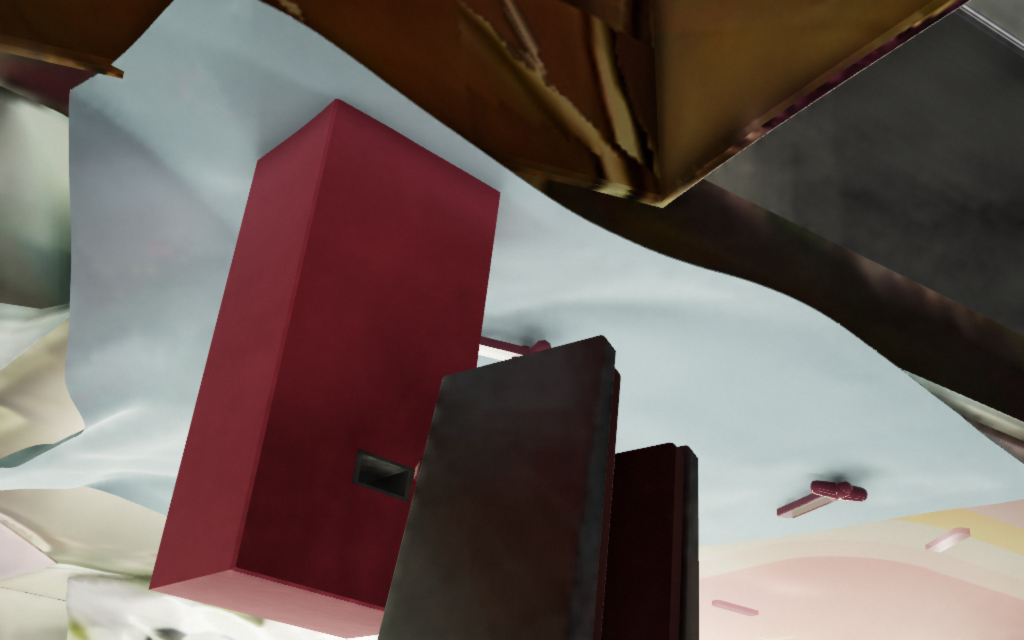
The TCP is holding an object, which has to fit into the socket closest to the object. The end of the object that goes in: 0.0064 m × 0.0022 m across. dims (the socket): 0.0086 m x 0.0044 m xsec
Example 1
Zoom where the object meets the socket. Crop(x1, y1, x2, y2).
crop(310, 410, 460, 560)
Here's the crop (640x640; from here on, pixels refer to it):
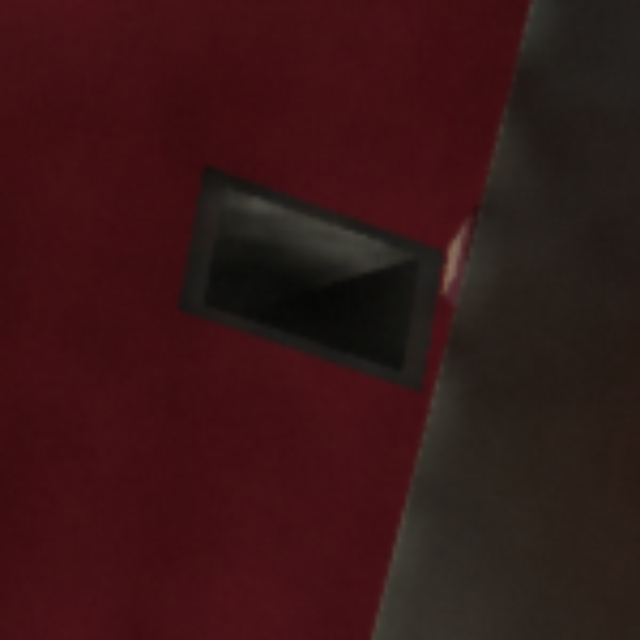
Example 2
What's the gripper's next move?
Tilt the object's rear end 21 degrees toward the viewer, pivoting on its leading end. Turn it 11 degrees anticlockwise, as seen from its rear end. Shift the object 2.1 mm toward the top of the picture. Then push it straight in.
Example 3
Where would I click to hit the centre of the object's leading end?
(472, 295)
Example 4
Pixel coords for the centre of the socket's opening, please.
(314, 279)
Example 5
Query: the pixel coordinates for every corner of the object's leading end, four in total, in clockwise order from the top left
(431, 227), (520, 313), (512, 362), (422, 276)
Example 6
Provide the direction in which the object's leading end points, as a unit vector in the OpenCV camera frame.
[-0.86, 0.28, 0.42]
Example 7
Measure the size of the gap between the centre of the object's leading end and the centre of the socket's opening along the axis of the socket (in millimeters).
8.7 mm
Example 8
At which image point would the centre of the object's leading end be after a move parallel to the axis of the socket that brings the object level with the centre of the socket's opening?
(329, 337)
